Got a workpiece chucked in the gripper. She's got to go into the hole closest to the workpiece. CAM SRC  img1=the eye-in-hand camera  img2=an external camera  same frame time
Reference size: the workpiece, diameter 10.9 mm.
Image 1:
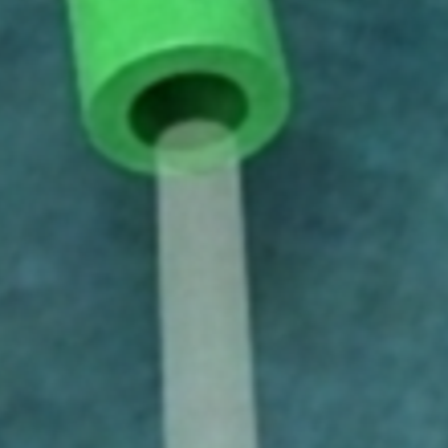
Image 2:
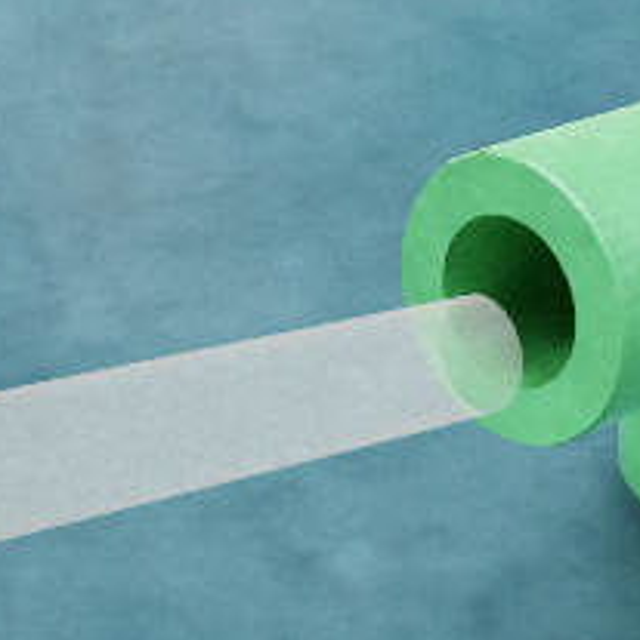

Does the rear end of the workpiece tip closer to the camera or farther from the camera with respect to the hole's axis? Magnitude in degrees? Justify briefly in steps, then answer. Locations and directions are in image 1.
If it were straight, the workpiece would be seen about 51° from end-on
It's seen about 47° from end-on
Its rear end leans 51 - 47 = 4° closer to the camera, so its leading end points farther from the camera
Answer: 4° closer
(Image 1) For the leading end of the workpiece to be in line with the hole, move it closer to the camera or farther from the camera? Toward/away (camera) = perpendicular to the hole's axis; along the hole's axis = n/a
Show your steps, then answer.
Image 1: leading end at (197, 147), hole at (188, 112)
Image 2: leading end at (481, 353), hole at (507, 302)
Let g be the gap along the axis, d the offset away from image 1's camera, and s the offset to the right in image 1
s ≈ 0.3 mm
In image 1 it looks 5.1 mm out along the axis: 0.76 g + 0.65 d = 5.1
In image 2 it looks 3.5 mm across the axis (down is positive): 0.77 d + 0.64 s = 3.5
Solving: g = 3.0 mm, d = 4.3 mm
Answer: Closer
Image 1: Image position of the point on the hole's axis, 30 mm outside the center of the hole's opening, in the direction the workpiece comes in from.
(220, 289)
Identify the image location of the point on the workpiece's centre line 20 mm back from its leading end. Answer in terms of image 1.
(202, 259)
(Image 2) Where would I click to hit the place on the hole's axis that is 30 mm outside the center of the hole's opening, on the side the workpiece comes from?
(252, 397)
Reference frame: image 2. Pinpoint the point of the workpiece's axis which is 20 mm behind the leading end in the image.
(302, 395)
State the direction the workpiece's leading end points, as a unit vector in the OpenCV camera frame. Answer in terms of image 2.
[0.68, -0.19, 0.71]
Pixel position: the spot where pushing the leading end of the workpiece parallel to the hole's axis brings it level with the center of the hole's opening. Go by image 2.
(503, 345)
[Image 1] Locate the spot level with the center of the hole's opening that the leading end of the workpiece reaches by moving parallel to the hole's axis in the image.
(194, 131)
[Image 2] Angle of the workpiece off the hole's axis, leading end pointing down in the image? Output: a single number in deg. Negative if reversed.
6
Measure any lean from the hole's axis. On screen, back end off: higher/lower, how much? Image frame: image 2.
Higher, 6°
